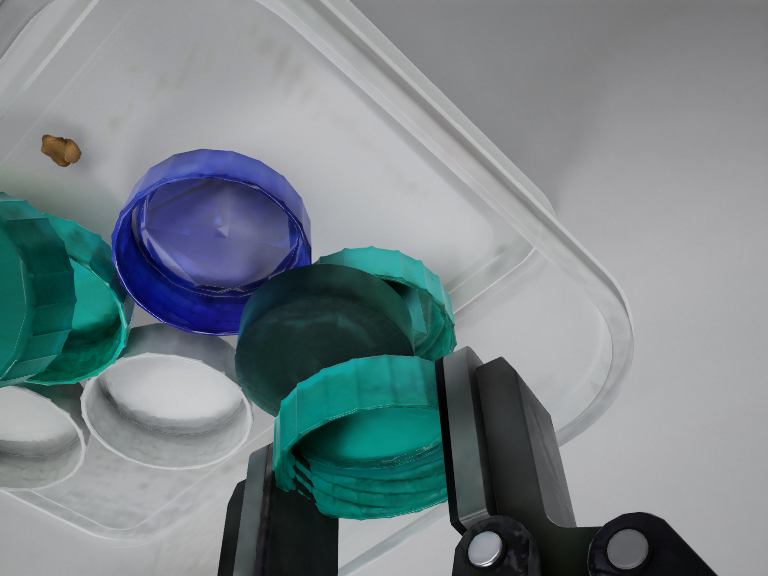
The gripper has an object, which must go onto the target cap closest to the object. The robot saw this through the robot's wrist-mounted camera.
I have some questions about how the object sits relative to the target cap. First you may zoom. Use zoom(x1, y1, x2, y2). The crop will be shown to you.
zoom(190, 136, 630, 576)
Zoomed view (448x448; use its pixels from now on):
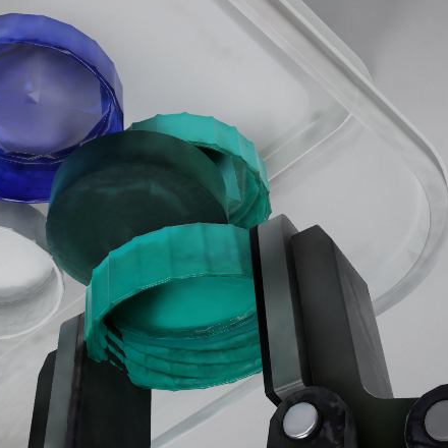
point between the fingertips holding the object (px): (196, 293)
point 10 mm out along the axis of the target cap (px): (136, 272)
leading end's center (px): (189, 283)

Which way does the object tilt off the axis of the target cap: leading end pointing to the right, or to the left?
left
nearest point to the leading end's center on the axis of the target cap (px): (135, 284)
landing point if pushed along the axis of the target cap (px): (188, 235)
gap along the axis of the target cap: 1.33 cm
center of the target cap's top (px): (137, 236)
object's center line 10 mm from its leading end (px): (195, 328)

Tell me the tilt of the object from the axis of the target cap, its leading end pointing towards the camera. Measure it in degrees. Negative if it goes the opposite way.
9

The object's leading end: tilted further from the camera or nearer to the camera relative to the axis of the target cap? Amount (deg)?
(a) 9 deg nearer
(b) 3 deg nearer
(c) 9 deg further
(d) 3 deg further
a
